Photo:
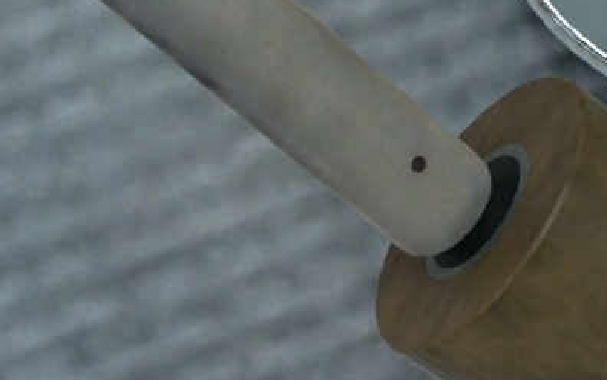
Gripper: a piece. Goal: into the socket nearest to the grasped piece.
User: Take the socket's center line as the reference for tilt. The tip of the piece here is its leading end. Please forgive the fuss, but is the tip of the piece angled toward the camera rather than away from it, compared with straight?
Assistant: No

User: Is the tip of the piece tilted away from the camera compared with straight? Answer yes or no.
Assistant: yes

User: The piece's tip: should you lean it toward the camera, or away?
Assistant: toward

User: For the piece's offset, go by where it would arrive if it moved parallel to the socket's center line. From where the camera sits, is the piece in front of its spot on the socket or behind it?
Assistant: in front

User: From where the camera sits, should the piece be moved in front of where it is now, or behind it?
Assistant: behind

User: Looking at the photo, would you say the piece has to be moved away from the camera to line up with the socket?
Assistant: Yes

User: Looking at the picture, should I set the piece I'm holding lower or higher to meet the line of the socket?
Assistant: higher

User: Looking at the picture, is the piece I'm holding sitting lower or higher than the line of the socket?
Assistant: lower

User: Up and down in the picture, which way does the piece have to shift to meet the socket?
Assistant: Up

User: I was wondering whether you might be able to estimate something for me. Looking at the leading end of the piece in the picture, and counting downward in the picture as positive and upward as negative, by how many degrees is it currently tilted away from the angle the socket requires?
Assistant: +5°

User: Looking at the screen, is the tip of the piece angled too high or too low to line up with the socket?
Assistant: Too low
